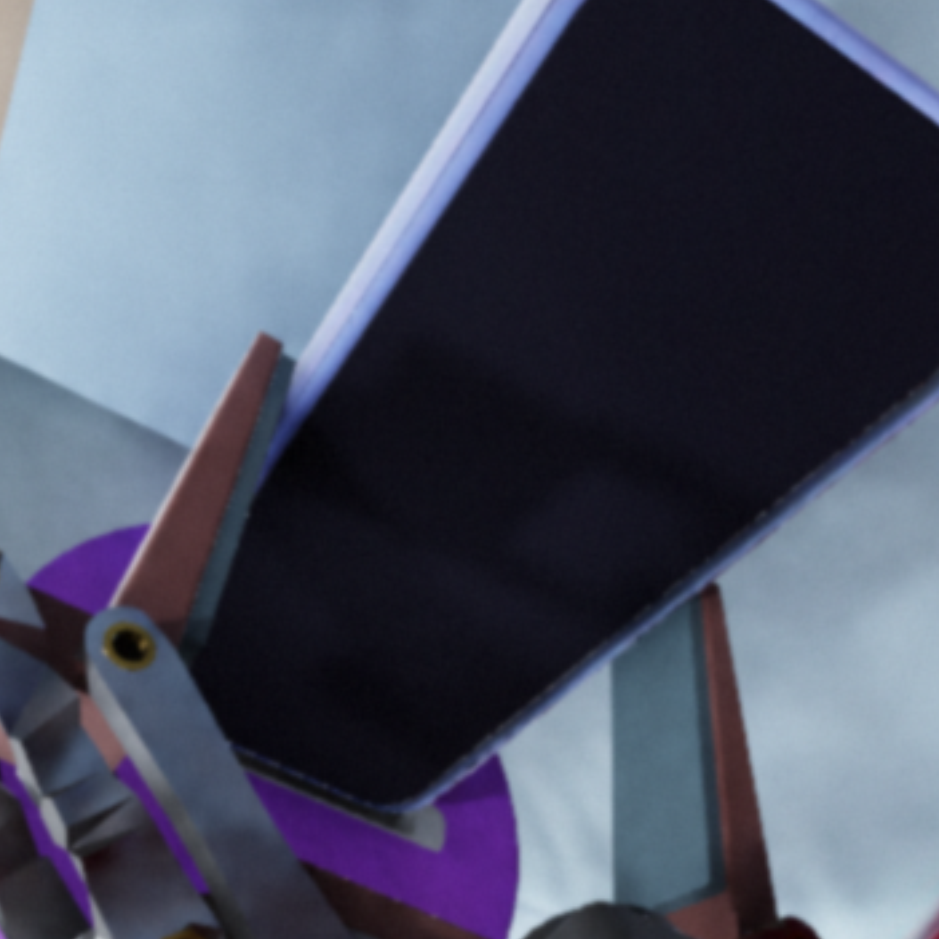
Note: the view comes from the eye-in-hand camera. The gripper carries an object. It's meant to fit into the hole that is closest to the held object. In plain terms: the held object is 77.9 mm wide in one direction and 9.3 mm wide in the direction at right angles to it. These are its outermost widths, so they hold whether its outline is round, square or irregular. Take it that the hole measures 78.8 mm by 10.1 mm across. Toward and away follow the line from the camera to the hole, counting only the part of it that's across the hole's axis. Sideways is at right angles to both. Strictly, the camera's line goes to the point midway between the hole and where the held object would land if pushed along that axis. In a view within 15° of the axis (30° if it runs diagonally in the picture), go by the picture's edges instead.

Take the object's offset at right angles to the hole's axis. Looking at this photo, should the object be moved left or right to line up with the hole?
It should be moved right.
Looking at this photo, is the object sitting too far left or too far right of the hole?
It's sitting too far left.
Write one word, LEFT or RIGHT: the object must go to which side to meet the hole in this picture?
RIGHT
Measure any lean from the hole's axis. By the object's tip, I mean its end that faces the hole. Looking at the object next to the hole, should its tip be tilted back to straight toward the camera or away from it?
Its tip should be tilted back away from the camera.
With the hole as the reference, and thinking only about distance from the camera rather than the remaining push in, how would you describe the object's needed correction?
Further from the camera
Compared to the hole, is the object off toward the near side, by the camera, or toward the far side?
Toward the near side, 3.8 mm.
